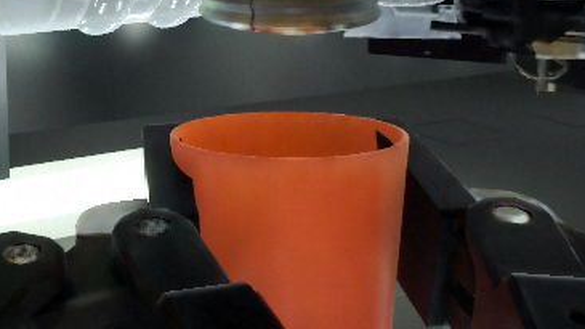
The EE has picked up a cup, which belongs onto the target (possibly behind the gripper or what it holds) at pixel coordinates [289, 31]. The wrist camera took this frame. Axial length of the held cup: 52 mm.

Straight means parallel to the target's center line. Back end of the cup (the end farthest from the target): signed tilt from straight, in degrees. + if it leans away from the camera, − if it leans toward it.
-4.5°

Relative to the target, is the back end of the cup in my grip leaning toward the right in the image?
Yes

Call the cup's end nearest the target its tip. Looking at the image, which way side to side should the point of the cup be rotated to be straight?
Right
